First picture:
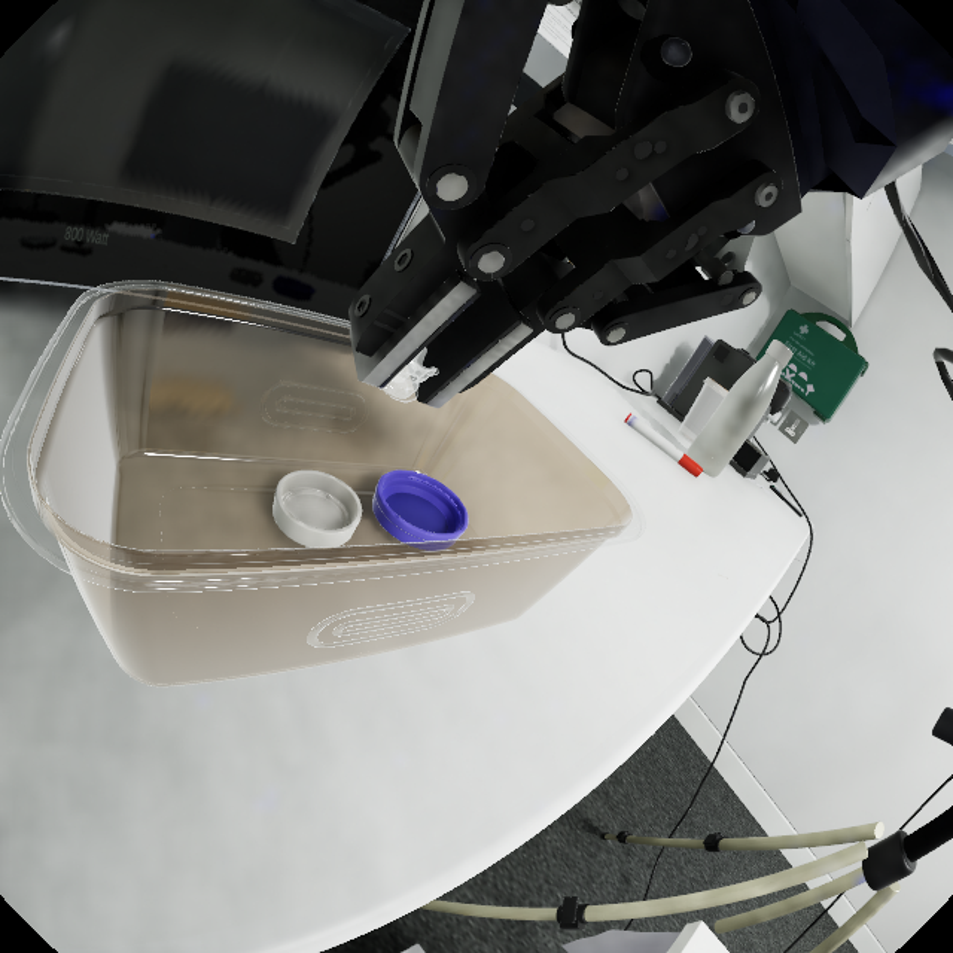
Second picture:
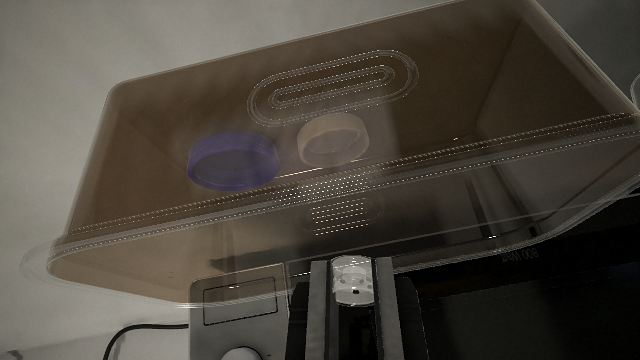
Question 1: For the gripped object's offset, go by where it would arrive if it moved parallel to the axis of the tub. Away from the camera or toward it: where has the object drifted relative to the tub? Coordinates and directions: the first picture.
Away from it
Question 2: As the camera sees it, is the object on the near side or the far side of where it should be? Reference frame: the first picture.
the far side
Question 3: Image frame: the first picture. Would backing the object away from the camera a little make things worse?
Yes
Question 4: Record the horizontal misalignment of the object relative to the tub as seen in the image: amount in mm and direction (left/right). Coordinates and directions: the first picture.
2.2 mm left
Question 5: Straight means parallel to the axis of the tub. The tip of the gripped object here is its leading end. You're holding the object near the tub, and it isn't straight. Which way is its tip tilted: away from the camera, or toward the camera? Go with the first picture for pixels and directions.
away
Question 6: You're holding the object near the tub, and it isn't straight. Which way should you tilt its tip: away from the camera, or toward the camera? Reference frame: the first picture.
toward
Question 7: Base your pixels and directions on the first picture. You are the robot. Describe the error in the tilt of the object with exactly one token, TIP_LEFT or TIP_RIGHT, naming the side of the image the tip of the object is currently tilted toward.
TIP_LEFT
